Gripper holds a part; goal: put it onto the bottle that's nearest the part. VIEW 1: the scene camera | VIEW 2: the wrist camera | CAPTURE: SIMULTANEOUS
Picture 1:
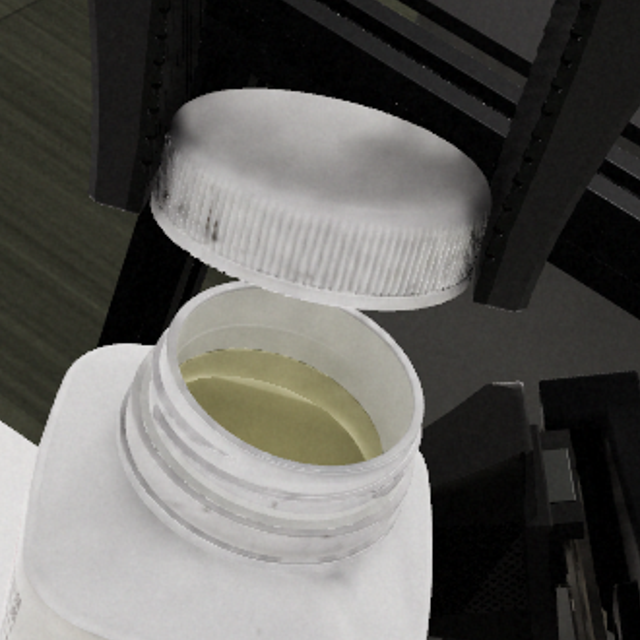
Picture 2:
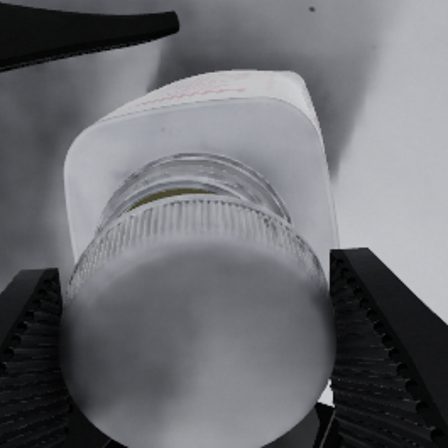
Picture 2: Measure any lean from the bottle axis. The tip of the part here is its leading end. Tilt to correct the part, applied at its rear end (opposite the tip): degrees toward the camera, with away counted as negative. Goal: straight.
11.6°
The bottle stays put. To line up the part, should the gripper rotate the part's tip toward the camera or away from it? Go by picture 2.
Rotate the tip 11.6° away from the camera.
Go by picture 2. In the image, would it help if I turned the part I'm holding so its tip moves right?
Yes
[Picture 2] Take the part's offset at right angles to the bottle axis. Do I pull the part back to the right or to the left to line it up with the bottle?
left
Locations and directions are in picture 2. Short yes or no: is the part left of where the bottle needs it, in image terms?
No
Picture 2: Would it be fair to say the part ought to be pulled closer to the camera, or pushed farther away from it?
pushed
